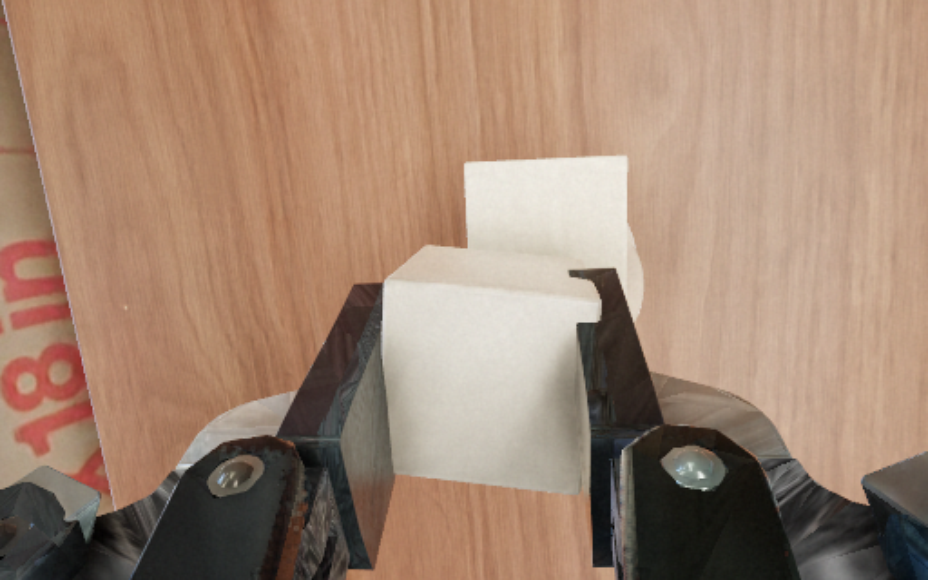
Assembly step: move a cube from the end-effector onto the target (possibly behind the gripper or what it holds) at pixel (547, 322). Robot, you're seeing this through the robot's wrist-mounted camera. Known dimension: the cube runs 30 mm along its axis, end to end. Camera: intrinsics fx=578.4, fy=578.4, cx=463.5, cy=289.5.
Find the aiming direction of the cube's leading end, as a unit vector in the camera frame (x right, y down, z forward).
[0.11, -0.22, 0.97]
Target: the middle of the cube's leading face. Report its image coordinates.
x=497, y=327
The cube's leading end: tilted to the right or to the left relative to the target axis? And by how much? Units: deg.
left, 2°
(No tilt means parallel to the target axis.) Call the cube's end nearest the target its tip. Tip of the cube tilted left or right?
Left
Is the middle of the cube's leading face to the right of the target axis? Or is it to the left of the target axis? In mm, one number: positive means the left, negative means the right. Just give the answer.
9
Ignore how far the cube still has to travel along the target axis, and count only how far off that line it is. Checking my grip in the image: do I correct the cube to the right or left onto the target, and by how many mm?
Right, 9 mm
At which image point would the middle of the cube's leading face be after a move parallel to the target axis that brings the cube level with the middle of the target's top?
x=499, y=321
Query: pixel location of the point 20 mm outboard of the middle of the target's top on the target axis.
x=547, y=355
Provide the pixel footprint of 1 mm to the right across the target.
5.4
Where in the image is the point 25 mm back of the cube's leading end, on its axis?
x=489, y=376
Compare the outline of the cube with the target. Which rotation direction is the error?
Clockwise
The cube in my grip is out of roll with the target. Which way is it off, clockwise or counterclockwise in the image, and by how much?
Clockwise, by 7°.
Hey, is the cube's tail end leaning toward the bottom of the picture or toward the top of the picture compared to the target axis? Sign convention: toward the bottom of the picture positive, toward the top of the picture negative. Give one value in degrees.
1
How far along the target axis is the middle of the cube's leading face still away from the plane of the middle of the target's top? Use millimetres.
Hard to tell from nearly end-on: probably 0 to 9 mm. A side view would settle it.
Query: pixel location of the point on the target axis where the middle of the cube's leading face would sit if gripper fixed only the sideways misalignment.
x=547, y=329
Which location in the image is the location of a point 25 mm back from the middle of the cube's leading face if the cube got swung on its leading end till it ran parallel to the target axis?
x=482, y=373
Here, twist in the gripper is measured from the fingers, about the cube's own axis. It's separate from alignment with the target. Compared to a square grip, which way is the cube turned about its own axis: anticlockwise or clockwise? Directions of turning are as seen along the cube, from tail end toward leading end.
clockwise
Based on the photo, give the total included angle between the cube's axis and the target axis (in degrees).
2°
